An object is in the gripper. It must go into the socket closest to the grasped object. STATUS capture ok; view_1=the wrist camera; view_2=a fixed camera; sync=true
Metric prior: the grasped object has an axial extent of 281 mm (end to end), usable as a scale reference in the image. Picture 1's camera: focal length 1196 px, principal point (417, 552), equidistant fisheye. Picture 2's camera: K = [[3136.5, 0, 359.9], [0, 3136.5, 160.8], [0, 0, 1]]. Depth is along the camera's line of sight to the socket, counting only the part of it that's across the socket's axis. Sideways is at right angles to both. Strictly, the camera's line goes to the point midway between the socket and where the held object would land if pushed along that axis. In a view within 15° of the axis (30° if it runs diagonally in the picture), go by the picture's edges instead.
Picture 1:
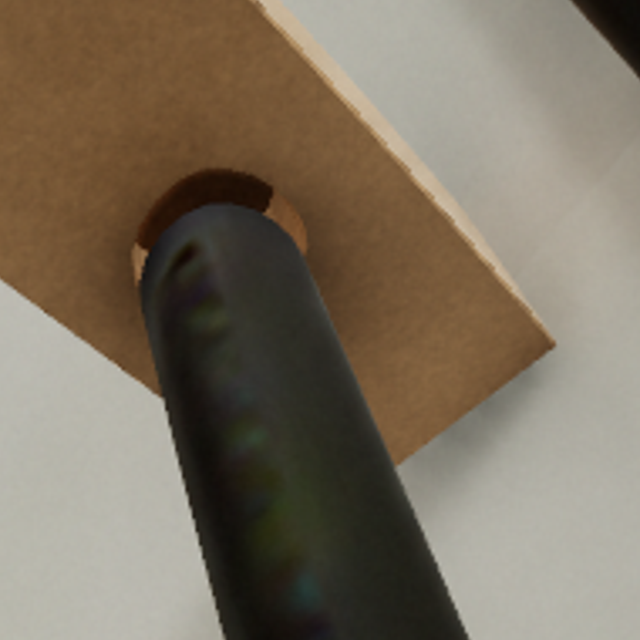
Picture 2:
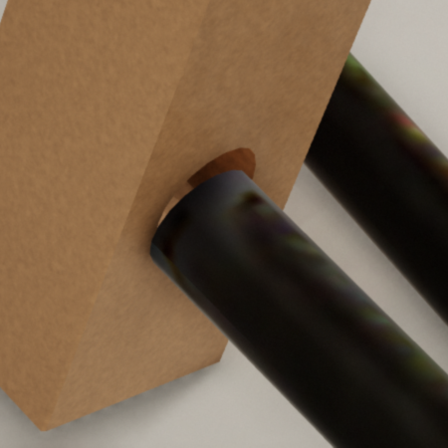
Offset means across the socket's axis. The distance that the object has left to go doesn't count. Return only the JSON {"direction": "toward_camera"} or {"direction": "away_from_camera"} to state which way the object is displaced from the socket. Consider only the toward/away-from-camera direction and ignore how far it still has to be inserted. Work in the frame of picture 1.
{"direction": "away_from_camera"}
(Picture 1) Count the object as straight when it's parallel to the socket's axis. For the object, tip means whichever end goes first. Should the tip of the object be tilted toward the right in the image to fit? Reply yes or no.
no
